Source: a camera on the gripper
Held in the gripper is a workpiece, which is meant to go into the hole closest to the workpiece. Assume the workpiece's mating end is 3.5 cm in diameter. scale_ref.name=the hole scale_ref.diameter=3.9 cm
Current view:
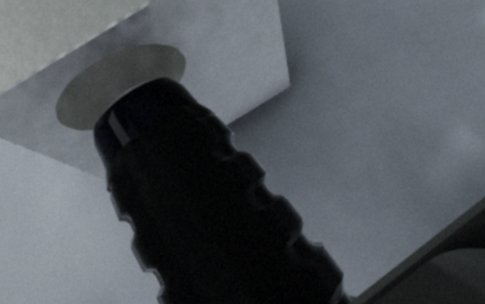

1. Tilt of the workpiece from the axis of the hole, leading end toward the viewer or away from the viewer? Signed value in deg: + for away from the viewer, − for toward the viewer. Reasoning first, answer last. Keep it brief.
If it were straight, the workpiece would be seen about 63° from end-on
It's seen about 70° from end-on
Its tail end leans 70 - 63 = 7° away from the viewer, so its leading end points toward the viewer
Answer: -7
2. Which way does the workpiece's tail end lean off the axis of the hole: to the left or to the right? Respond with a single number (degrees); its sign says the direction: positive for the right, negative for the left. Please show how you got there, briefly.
Leading end at (129, 99)
30 mm back along its center line: (196, 203)
If it were straight, that would be at (179, 211)
The difference has a component of 19.2 px to the right
At about 4.45 px/mm, that's 19.2 / 4.45 = 4.3 mm
Its tail end leans asin(4.3 / 30) = 8° that way, so its leading end points to the left
Answer: 8
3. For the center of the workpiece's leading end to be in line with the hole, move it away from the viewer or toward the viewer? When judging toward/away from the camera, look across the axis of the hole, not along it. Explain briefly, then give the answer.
Leading end at (129, 99), hole at (124, 90)
Gap along the axis ≈ 5.0 mm
Pushed straight in, it lands at (122, 84)
Its miss has a component of 6.1 px toward the viewer
Scale that way ≈ 1.74 px/mm
Offset = 6.1 / 1.74 = 3.5 mm
Answer: away
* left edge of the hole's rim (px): (58, 121)
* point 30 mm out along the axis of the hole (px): (170, 194)
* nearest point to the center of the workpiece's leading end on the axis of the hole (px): (130, 105)
